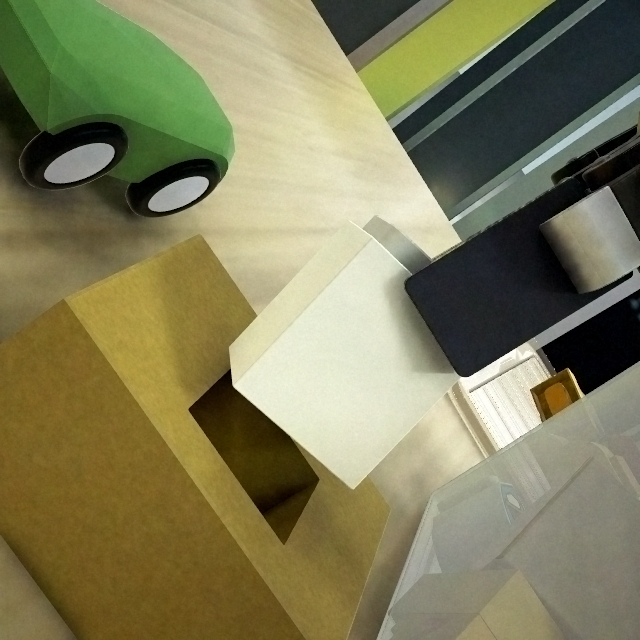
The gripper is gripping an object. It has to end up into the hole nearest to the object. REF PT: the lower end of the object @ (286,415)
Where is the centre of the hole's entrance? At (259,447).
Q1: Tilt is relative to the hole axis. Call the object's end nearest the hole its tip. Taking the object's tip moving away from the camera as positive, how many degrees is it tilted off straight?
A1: -13°
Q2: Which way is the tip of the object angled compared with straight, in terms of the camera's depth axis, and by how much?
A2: Toward the camera, 13°
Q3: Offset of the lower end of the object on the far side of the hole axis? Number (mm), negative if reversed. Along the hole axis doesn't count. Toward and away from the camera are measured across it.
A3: -1.2
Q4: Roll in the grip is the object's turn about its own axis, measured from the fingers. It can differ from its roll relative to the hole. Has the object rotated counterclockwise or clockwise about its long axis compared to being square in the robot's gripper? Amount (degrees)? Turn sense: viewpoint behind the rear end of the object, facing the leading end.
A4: 12 deg counterclockwise
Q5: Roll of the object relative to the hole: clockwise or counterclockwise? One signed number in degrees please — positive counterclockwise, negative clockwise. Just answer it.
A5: +11
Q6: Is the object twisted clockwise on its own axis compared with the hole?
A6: No
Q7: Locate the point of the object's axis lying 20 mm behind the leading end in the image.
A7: (353,345)
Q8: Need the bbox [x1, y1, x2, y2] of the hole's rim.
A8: [187, 361, 319, 545]
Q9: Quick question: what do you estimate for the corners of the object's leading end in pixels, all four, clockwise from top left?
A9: (228,347), (332,438), (352,491), (231,386)
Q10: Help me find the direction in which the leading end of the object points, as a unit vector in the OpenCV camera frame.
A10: [-0.68, 0.73, 0.07]
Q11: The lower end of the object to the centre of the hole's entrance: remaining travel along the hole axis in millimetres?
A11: 9.7 mm
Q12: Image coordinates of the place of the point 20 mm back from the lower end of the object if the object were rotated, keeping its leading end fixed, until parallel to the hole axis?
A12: (365,366)
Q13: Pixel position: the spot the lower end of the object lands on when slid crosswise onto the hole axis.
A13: (295,425)
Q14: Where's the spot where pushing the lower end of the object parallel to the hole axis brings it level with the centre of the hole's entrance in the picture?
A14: (250,437)
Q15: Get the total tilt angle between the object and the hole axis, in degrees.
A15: 20
